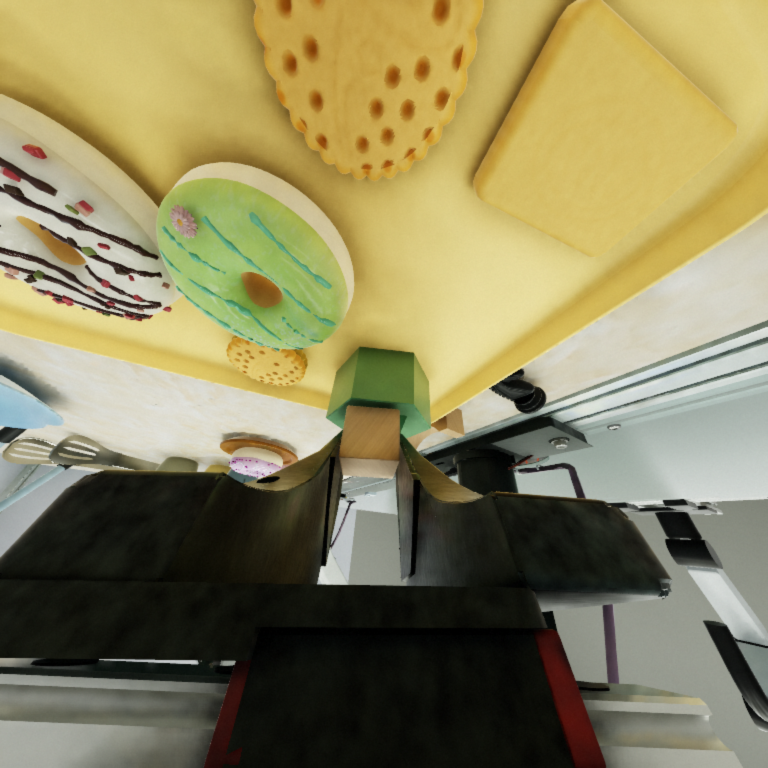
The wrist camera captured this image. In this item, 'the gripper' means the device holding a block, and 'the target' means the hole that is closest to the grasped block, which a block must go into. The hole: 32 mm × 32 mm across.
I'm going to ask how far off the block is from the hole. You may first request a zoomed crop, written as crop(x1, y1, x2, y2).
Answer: crop(290, 360, 430, 500)
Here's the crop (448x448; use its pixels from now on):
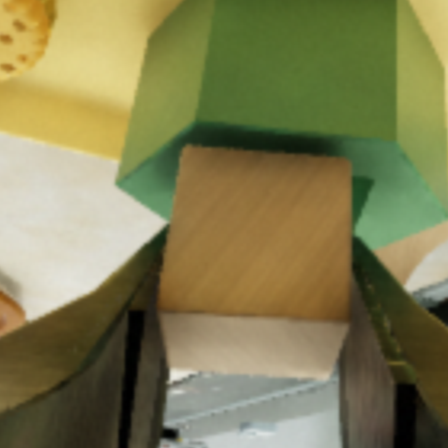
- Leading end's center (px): [263, 191]
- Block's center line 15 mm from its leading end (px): [257, 266]
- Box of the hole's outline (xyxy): [204, 160, 375, 240]
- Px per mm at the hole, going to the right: 4.9
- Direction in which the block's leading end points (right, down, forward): [0.04, -0.78, 0.62]
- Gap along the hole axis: 2.7 mm
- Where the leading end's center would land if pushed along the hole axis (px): [265, 178]
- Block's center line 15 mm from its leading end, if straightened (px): [255, 268]
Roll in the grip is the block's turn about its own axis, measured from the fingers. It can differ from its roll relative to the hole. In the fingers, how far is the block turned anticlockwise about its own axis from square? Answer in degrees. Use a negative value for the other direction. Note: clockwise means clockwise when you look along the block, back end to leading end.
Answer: -1
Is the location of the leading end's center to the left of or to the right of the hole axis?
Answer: Left
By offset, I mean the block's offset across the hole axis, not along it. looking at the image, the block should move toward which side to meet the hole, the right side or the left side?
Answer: the right side
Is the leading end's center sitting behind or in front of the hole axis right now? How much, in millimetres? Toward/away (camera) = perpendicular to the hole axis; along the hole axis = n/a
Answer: 11.3 mm in front
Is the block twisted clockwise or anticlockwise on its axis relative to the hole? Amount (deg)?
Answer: 1° anticlockwise
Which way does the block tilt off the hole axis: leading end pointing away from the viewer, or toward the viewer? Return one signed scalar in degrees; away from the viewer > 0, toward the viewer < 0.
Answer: 5
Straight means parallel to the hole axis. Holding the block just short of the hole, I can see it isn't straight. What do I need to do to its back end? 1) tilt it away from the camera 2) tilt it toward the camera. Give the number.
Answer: 1
